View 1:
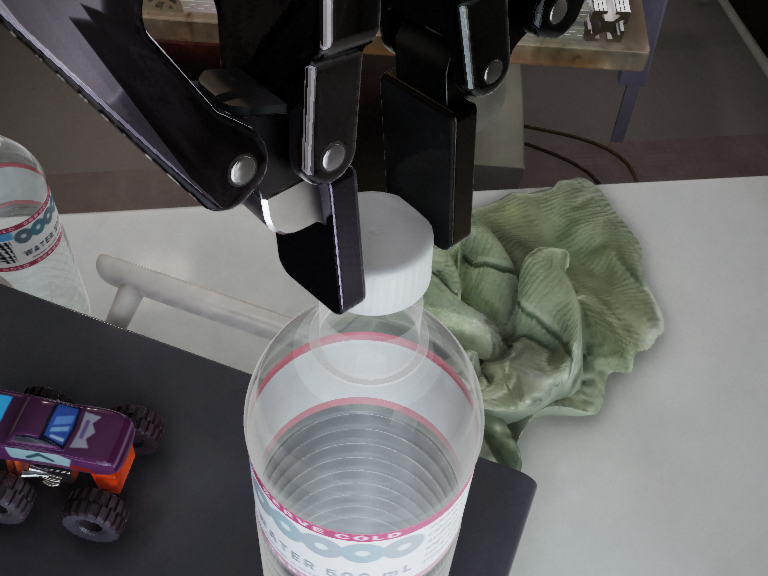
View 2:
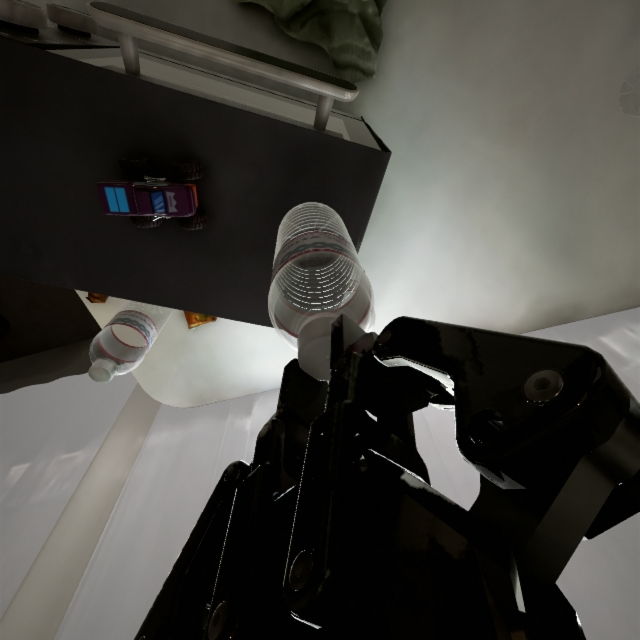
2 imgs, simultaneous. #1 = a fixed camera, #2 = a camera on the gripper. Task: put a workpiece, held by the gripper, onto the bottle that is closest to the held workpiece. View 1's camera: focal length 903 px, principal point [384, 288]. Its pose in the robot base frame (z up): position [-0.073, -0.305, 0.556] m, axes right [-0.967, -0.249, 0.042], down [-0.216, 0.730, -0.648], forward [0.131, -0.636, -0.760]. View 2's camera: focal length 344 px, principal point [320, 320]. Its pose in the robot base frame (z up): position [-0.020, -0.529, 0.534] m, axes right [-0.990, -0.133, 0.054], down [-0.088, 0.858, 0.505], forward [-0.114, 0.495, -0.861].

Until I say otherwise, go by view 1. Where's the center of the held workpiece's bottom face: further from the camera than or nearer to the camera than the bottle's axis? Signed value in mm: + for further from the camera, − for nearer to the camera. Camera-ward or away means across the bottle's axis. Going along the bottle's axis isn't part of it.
+7.1
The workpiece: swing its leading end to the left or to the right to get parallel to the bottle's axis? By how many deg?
0 degrees
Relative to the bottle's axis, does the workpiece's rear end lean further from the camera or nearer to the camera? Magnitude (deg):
further, 1 degree
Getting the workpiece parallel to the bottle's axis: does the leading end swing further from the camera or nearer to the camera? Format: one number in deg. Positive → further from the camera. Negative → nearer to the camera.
+1
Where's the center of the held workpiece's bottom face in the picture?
[371, 269]
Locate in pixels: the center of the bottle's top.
[369, 333]
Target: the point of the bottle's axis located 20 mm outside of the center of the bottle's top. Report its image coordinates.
[372, 278]
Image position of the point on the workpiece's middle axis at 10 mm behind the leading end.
[373, 239]
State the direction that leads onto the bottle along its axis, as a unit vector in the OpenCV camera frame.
[-0.04, 0.65, 0.76]
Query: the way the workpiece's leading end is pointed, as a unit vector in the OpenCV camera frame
[-0.04, 0.66, 0.75]
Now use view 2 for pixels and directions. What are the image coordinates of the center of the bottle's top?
[325, 337]
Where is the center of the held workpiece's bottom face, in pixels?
[326, 342]
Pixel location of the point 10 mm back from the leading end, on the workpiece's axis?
[327, 354]
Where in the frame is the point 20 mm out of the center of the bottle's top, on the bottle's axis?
[328, 360]
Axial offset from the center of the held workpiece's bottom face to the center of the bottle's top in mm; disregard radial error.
14.9 mm
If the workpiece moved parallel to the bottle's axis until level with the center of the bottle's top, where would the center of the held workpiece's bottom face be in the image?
[324, 325]
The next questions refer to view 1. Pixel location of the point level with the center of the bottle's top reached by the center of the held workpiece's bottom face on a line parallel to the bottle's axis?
[369, 310]
